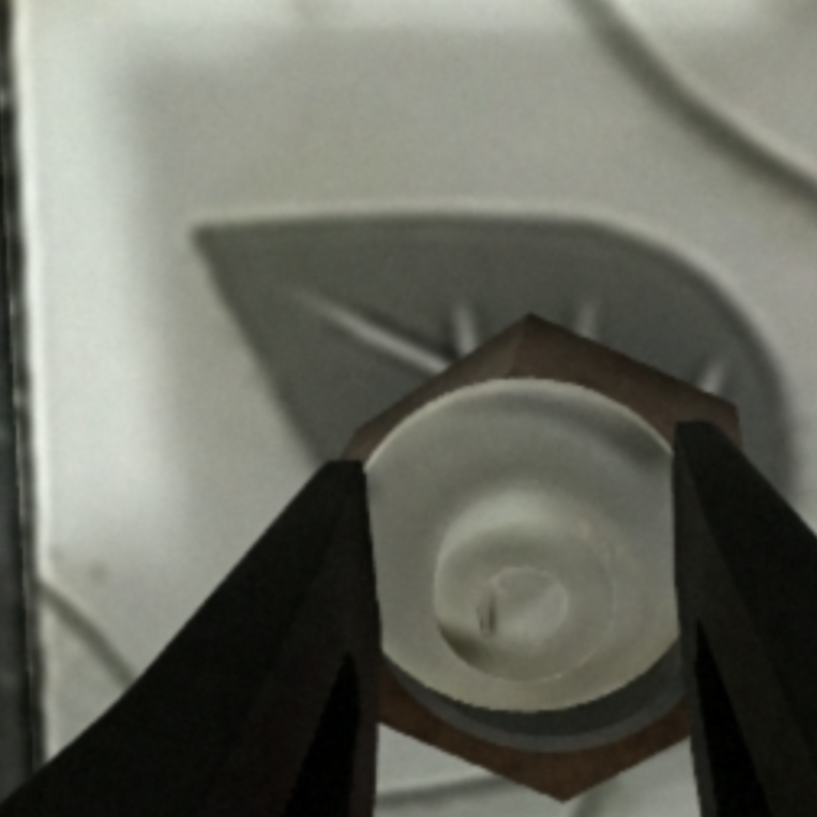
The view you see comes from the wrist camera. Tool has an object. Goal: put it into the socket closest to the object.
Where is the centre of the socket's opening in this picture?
(538, 605)
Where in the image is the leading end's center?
(524, 537)
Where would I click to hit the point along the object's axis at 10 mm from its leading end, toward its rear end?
(523, 600)
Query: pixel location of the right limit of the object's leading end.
(696, 564)
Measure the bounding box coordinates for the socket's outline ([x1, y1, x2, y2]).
[384, 462, 697, 736]
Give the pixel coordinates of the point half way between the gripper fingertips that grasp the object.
(520, 498)
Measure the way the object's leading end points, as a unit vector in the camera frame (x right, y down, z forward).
[0.01, -0.32, 0.95]
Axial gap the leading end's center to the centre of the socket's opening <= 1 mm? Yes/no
no
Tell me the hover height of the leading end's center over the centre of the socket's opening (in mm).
11.8 mm
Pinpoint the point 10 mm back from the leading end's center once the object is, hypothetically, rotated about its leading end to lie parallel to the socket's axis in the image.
(510, 601)
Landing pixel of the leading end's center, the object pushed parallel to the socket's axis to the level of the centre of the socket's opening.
(538, 475)
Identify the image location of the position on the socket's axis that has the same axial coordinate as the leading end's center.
(525, 678)
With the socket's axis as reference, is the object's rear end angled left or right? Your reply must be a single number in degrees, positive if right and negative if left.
6
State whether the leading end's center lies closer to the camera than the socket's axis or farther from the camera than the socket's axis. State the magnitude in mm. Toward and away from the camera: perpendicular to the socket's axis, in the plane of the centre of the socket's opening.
closer, 14.1 mm
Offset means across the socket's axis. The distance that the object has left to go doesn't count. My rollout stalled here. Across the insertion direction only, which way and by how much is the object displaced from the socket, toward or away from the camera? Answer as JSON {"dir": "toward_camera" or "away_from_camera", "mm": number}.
{"dir": "toward_camera", "mm": 14.1}
